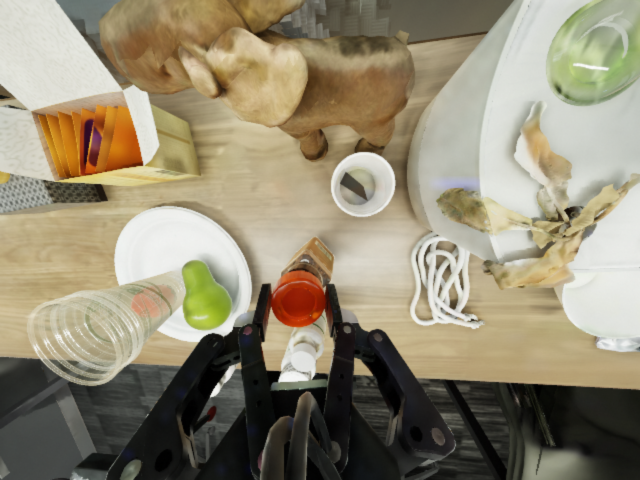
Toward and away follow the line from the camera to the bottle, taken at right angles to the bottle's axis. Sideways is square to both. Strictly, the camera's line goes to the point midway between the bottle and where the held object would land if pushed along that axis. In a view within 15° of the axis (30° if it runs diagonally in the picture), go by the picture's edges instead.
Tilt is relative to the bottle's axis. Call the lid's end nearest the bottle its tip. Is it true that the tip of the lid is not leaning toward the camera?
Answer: Yes

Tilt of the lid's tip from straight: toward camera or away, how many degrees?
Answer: Away, 6.2°

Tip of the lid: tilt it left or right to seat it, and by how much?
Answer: Right by 11.8°

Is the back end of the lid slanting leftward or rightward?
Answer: It slants rightward.

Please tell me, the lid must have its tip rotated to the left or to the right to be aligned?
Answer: To the right.
